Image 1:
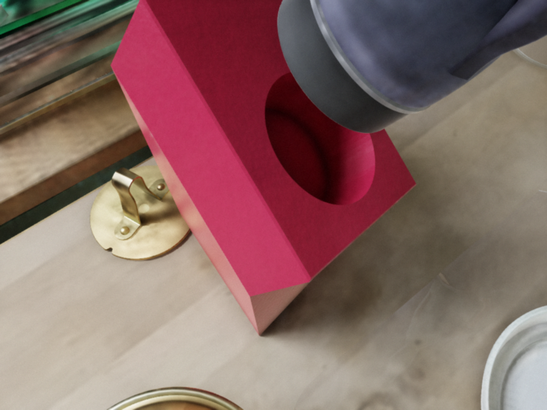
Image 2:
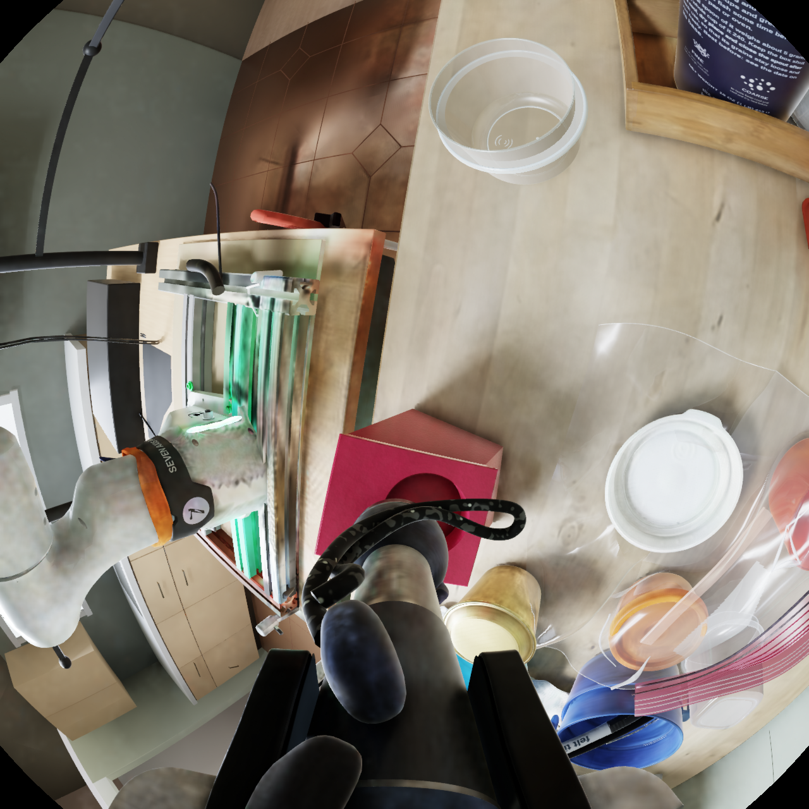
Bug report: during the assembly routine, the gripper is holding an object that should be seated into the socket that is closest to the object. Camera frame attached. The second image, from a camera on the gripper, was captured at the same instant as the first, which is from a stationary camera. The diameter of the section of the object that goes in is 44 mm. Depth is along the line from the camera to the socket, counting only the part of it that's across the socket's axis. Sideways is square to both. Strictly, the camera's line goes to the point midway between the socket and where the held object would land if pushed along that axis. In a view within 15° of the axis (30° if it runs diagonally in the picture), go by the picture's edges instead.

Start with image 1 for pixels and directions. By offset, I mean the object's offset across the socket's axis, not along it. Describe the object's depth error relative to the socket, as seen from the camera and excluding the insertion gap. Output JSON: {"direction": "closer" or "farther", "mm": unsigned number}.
{"direction": "closer", "mm": 8}
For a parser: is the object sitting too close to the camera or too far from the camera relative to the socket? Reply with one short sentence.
It is too close to the camera.
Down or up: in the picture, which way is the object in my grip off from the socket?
up
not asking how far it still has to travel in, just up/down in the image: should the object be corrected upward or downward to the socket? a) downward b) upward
a
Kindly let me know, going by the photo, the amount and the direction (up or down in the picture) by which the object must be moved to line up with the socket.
Down, 15 mm
